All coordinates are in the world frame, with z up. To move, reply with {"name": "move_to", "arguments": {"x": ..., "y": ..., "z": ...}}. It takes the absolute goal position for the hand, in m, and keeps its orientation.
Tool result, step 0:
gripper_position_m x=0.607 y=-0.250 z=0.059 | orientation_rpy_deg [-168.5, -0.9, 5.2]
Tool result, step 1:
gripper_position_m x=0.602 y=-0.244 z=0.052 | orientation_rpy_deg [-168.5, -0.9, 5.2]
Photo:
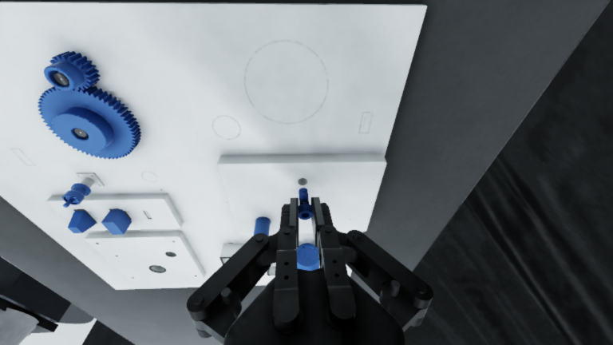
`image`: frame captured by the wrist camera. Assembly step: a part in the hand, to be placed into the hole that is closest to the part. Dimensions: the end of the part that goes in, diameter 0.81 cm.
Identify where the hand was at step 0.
x=0.607 y=-0.250 z=0.059
